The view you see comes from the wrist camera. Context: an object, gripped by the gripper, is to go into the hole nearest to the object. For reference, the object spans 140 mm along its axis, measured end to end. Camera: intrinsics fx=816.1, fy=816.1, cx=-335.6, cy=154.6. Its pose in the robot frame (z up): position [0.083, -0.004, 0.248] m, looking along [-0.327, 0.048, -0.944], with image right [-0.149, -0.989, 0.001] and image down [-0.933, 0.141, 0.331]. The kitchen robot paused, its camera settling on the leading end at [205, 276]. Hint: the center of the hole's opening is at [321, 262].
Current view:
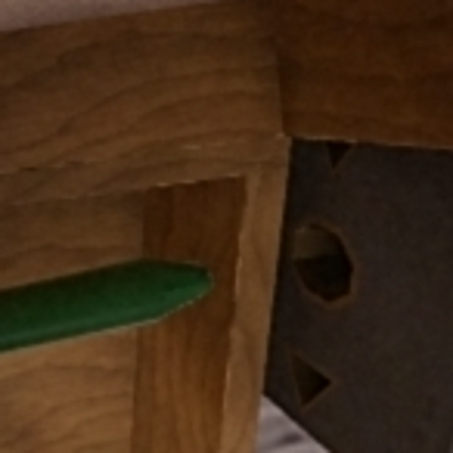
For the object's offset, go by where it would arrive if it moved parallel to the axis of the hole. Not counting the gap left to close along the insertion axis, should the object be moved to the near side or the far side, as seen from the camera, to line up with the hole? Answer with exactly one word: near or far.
far

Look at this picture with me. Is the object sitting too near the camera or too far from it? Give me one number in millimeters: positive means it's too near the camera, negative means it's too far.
+4.8 mm

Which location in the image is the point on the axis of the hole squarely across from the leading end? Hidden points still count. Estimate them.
[187, 279]

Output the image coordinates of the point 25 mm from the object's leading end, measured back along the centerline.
[29, 315]

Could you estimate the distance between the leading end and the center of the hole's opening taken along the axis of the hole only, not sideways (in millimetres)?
19.5 mm

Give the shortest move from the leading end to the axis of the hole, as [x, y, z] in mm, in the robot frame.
[-2.7, 0.0, -4.0]

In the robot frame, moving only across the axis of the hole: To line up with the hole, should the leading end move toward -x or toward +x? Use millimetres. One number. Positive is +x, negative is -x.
-2.7

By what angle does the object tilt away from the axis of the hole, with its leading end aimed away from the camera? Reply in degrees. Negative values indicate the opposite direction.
-4.6

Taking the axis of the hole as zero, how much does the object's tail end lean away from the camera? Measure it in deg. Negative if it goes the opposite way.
4.6

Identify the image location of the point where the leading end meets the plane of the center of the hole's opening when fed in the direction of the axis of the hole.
[345, 258]

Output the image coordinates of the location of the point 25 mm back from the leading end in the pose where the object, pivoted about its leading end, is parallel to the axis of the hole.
[29, 299]

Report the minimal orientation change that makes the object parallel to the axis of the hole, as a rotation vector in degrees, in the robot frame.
[1, 0, -7]

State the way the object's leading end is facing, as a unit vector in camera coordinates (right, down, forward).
[0.96, -0.24, -0.11]

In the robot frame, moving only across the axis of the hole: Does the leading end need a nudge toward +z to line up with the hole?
no

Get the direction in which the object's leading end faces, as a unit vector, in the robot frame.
[0.12, -0.99, 0.02]

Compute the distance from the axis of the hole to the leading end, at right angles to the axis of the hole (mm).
4.8 mm
